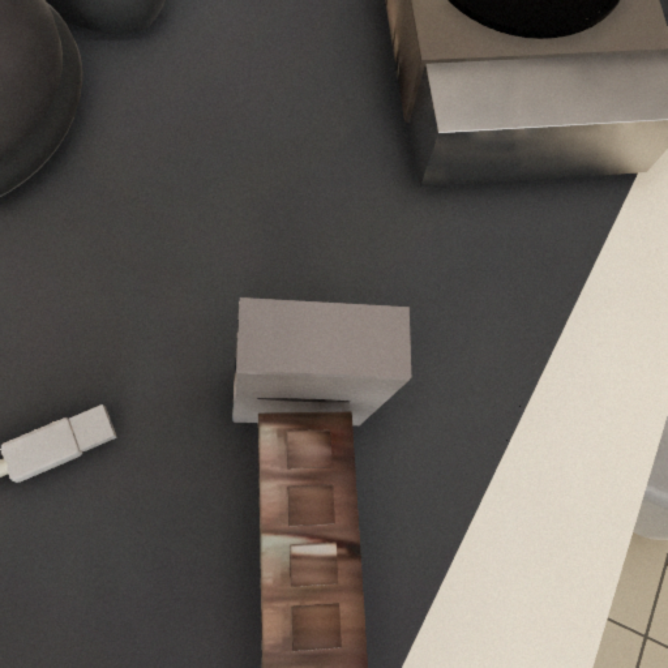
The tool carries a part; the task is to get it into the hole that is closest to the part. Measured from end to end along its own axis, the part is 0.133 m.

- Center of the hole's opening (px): (305, 400)
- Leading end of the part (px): (305, 412)
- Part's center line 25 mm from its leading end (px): (308, 498)
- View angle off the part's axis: 77°
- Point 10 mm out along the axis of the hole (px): (304, 433)
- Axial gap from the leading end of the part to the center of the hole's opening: 0.004 m
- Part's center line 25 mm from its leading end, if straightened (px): (304, 498)
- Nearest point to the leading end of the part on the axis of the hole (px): (305, 412)
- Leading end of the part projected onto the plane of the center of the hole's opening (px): (305, 400)
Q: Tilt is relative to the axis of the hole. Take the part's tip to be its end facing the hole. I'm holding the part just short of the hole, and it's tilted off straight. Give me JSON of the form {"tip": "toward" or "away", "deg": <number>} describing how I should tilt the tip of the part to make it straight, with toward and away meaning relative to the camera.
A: {"tip": "toward", "deg": 2}
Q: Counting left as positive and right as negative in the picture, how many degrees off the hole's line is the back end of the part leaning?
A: -3°
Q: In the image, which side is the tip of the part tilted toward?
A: Left
